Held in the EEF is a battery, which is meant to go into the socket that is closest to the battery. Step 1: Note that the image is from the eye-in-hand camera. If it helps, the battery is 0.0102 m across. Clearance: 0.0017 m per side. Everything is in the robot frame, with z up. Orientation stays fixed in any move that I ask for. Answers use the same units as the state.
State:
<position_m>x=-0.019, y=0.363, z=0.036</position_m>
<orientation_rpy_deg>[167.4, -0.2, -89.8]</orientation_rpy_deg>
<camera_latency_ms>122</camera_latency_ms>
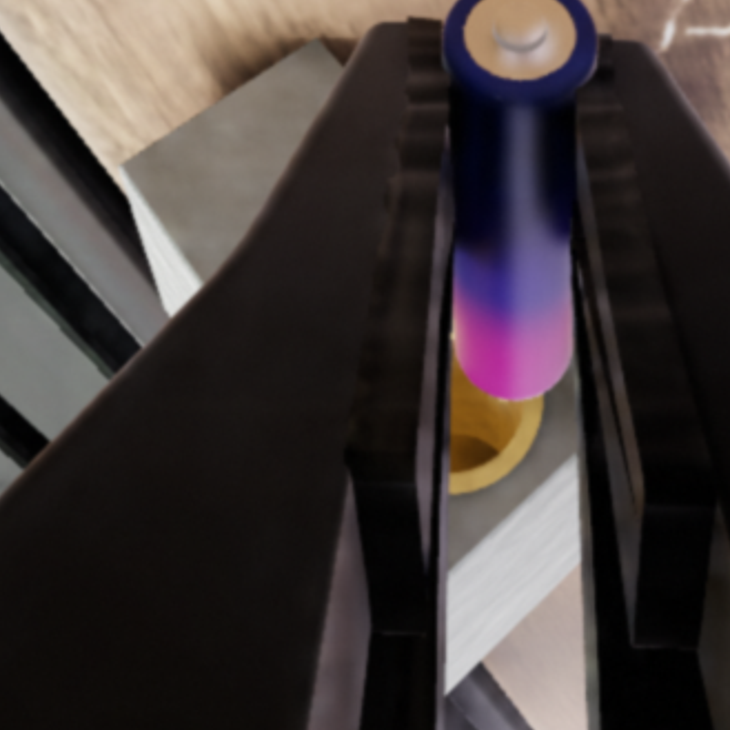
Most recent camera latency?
122 ms
